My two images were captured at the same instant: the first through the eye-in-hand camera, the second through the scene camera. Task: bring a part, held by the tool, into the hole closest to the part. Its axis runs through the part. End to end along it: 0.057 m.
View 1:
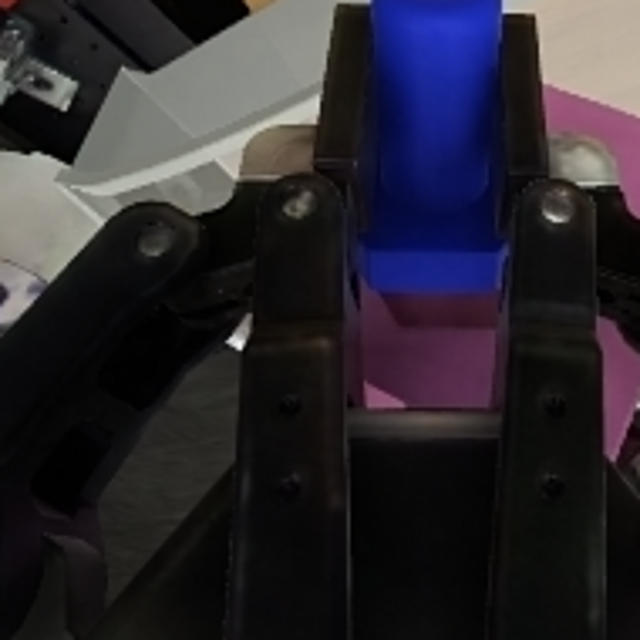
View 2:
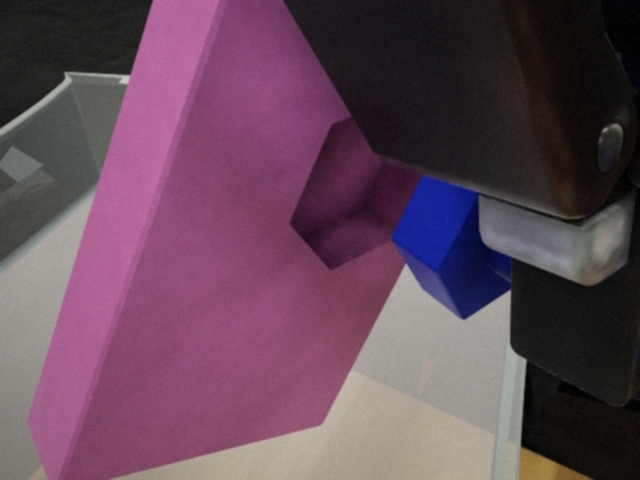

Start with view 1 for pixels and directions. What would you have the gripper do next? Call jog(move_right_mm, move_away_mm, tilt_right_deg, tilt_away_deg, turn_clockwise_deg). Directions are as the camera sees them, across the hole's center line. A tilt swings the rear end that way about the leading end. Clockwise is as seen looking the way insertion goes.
jog(4.7, 10.9, 0, 0, 0)
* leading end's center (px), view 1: [433, 217]
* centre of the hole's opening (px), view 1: [451, 259]
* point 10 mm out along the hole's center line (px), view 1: [452, 234]
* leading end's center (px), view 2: [473, 194]
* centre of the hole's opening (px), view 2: [370, 187]
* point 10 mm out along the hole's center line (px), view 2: [396, 205]
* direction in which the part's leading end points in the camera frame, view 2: [-0.60, -0.50, 0.62]
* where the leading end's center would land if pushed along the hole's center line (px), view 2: [387, 144]
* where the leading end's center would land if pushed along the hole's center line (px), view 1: [432, 291]
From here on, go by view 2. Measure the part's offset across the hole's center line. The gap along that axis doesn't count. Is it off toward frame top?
Yes
